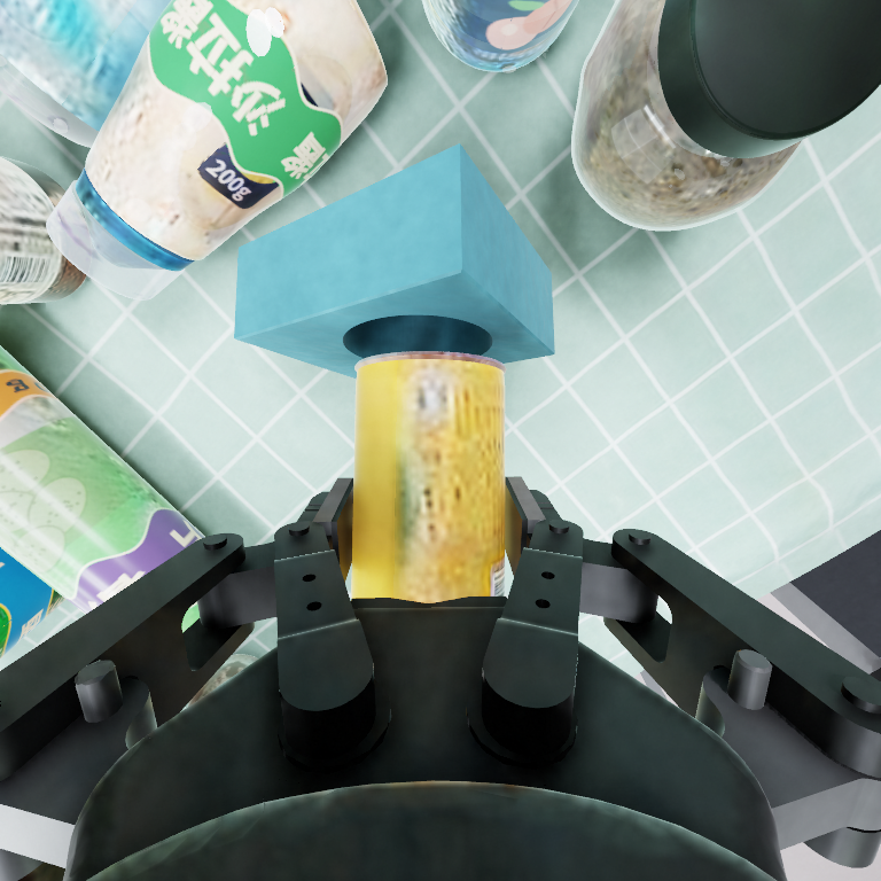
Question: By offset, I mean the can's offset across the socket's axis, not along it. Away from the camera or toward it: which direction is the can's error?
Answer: Toward the camera.

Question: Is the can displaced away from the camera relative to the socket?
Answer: No

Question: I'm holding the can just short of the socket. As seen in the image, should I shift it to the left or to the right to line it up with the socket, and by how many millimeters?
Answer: To the left, 4.3 mm

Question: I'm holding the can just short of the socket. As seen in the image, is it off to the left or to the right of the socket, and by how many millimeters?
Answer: To the right, 4.3 mm

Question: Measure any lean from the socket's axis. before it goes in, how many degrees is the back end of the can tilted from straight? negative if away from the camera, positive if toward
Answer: -5.6°

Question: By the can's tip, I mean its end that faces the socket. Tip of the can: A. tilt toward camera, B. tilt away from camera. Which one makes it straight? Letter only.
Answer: B

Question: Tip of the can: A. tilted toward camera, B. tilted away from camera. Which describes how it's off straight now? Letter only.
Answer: A
